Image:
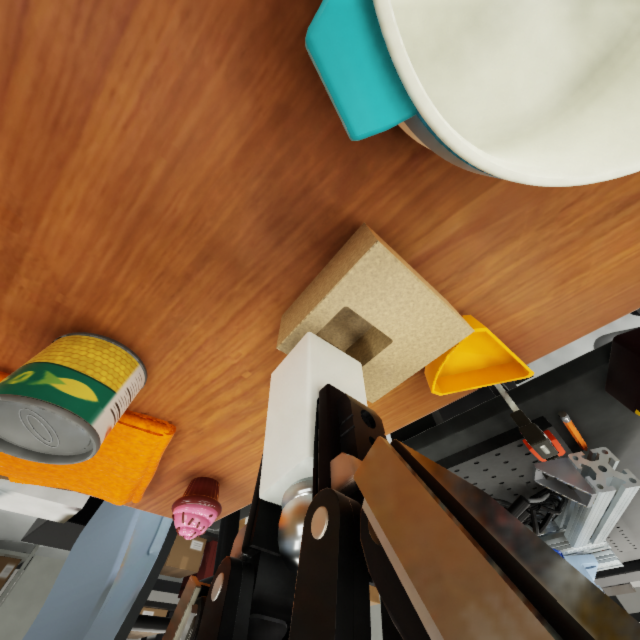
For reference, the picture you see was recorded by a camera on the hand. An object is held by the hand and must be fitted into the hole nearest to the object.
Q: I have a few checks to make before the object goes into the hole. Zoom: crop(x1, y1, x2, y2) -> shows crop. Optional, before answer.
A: crop(150, 220, 430, 500)
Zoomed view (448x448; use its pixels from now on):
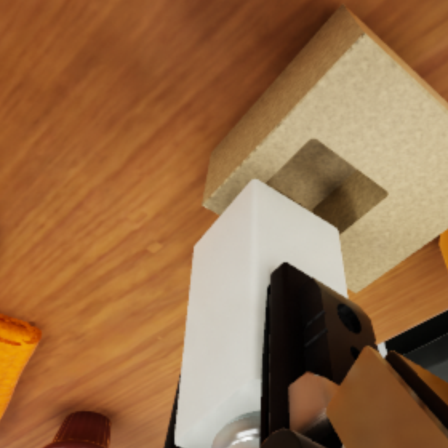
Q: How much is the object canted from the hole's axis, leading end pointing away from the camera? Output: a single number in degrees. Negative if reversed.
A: +3.9
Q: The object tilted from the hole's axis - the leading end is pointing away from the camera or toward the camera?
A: away
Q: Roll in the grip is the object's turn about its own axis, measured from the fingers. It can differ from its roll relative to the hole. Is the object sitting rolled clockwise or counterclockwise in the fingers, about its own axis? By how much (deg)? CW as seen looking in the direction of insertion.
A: counterclockwise, 1.0 deg
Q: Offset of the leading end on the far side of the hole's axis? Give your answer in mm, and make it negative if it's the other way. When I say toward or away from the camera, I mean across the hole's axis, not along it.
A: +3.6
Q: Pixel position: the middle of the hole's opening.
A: (315, 200)
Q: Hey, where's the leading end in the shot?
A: (265, 237)
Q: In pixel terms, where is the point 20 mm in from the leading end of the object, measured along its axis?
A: (266, 283)
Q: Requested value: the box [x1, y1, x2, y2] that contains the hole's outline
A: [241, 136, 390, 252]
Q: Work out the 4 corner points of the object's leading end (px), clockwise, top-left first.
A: (253, 175), (339, 228), (275, 289), (192, 246)
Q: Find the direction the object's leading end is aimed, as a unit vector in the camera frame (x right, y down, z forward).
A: [-0.03, -0.50, 0.87]
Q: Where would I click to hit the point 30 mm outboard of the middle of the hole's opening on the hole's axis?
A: (327, 266)
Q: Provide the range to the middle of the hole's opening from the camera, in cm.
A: 14.4 cm
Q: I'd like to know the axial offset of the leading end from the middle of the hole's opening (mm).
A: 12.1 mm
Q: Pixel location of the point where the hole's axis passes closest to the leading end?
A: (319, 224)
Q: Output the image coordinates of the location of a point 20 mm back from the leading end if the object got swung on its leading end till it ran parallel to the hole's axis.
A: (266, 286)
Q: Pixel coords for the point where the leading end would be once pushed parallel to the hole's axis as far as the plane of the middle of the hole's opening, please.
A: (264, 213)
